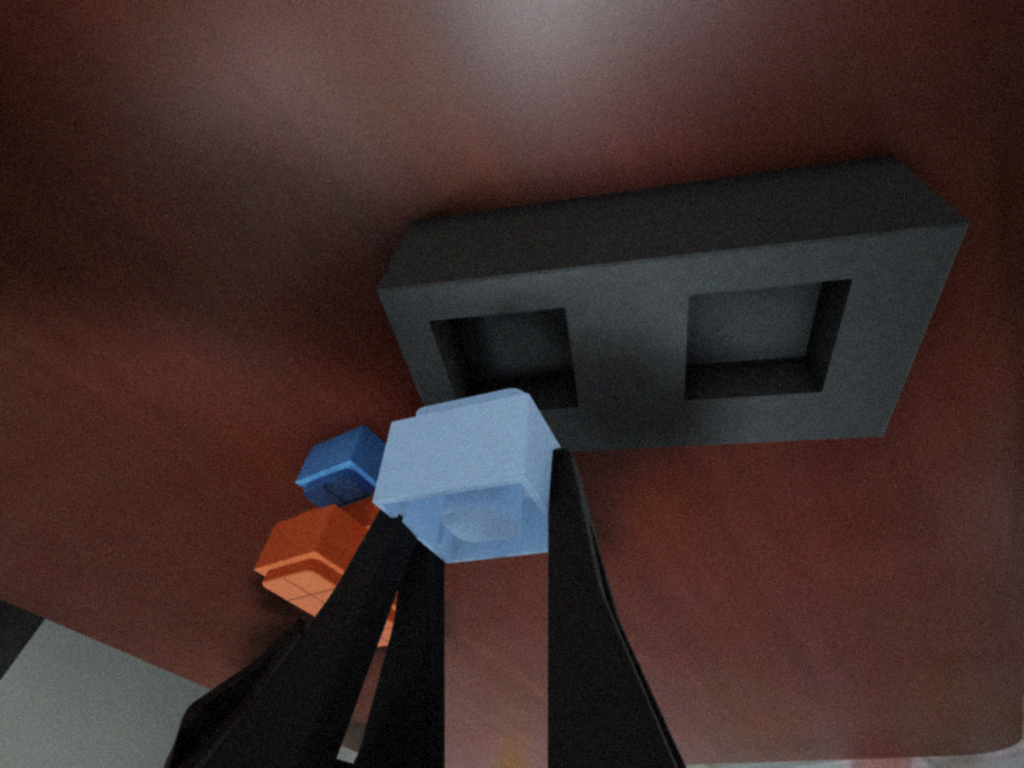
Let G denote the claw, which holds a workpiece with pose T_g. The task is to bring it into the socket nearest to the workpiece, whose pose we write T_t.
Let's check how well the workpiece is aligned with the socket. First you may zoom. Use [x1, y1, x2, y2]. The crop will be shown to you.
[280, 220, 670, 610]
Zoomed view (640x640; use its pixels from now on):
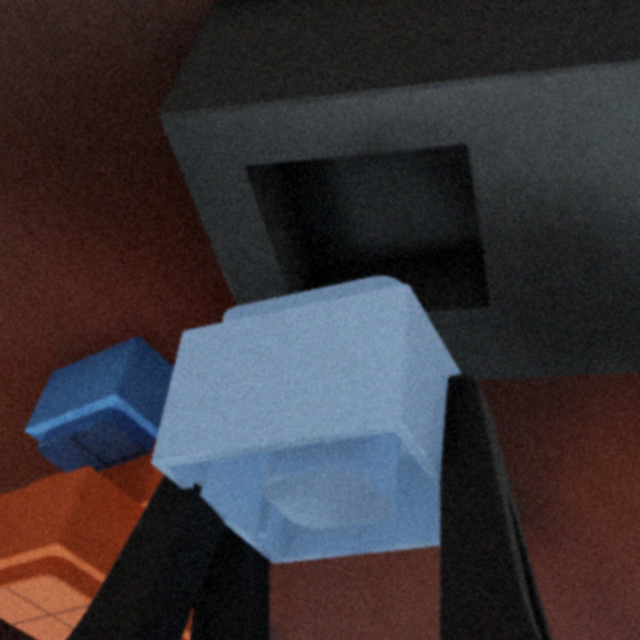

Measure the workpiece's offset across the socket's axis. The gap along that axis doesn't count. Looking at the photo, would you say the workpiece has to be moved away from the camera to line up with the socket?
Yes

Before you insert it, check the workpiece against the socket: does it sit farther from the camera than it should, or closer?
Closer

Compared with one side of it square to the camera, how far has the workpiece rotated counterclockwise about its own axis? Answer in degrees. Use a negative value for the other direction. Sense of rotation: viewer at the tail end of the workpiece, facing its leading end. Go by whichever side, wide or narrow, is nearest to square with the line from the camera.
27

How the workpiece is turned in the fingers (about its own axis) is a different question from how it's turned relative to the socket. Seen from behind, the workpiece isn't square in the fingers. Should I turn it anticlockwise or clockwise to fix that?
clockwise

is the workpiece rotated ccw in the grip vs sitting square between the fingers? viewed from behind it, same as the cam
yes

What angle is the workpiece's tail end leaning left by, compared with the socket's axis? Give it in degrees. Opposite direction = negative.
-3

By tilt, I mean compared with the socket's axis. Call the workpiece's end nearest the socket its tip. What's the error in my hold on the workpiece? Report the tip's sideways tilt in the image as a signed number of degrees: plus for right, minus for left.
-3°

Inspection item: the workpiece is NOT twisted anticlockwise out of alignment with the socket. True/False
False

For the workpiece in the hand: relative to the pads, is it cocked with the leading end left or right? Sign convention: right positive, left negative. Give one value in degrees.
0

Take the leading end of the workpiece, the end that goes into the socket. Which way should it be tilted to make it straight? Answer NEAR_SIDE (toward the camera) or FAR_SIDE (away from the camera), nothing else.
FAR_SIDE
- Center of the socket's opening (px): (374, 240)
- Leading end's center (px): (343, 344)
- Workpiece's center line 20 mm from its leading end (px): (330, 474)
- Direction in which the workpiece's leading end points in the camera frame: [0.05, -0.77, 0.64]
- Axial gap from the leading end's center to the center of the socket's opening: 24 mm
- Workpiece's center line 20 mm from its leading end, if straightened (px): (323, 463)
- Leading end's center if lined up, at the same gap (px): (357, 350)
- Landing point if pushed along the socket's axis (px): (361, 235)
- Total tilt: 8°
